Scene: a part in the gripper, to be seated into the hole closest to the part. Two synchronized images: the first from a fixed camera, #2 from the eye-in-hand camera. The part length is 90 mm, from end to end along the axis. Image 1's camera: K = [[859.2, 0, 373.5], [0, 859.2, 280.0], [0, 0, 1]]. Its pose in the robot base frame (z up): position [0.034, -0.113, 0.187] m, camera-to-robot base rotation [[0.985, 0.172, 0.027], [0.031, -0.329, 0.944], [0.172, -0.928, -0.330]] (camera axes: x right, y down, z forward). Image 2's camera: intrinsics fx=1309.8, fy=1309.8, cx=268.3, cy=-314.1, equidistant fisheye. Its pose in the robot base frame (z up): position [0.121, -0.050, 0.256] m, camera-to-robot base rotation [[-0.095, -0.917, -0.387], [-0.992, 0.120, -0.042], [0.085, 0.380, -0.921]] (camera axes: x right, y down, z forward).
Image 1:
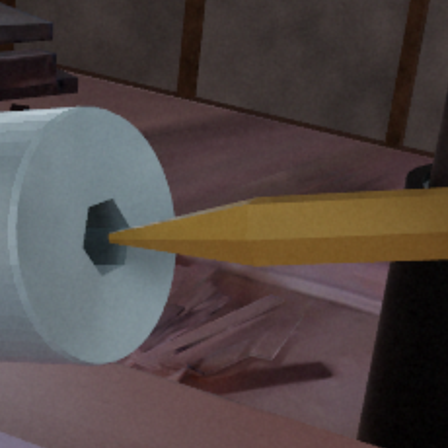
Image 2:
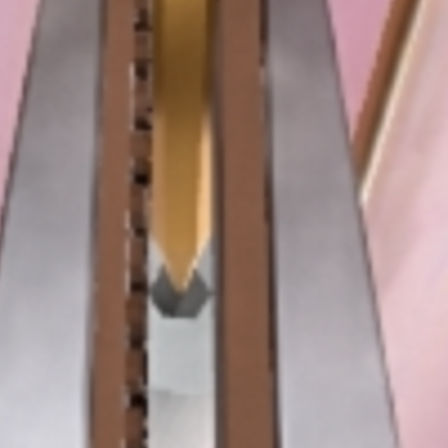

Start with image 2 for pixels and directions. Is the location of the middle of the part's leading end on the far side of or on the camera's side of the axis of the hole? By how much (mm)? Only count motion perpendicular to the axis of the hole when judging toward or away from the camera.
0 mm
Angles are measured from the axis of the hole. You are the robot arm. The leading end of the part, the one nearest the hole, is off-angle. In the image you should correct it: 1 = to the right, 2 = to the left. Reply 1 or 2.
2
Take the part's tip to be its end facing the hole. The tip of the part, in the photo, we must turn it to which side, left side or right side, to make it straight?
left
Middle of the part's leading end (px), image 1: (110, 237)
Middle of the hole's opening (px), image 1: (107, 236)
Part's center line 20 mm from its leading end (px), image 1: (322, 228)
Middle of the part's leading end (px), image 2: (179, 289)
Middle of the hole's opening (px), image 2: (178, 291)
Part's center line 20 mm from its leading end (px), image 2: (180, 198)
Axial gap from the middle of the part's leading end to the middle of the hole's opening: 0 mm
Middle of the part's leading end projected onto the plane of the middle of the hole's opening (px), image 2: (178, 291)
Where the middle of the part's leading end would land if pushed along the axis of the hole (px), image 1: (107, 237)
